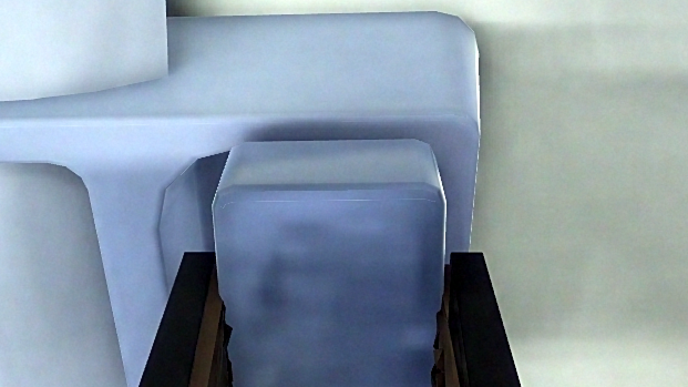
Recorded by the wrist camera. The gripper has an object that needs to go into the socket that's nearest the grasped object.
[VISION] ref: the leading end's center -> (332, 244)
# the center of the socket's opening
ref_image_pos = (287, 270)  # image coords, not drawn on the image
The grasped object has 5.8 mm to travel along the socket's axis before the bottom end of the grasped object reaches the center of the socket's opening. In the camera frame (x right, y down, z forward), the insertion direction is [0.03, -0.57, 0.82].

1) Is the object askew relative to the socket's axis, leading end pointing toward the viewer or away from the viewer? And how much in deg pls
away, 11°
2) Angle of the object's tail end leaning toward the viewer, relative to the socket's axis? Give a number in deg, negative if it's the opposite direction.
+11
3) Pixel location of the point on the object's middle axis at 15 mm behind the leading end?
(330, 298)
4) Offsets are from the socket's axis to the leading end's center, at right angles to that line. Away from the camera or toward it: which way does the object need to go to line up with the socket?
away
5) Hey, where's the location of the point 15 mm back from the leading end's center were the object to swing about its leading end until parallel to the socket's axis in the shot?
(333, 317)
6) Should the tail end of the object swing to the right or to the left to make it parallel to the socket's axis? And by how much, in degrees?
right, 2°
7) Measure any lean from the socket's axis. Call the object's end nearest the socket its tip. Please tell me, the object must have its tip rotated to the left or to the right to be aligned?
To the left.
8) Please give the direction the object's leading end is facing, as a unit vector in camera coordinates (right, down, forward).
[0.05, -0.39, 0.92]
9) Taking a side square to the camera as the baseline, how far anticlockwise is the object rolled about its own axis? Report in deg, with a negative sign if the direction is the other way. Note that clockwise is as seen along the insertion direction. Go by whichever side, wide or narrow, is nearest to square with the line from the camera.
+3
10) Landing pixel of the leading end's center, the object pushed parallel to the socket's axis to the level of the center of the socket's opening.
(332, 219)
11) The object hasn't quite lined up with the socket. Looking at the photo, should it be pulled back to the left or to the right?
It should be pulled back to the left.
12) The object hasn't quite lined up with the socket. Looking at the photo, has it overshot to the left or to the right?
It has overshot to the right.
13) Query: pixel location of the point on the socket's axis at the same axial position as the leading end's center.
(286, 296)
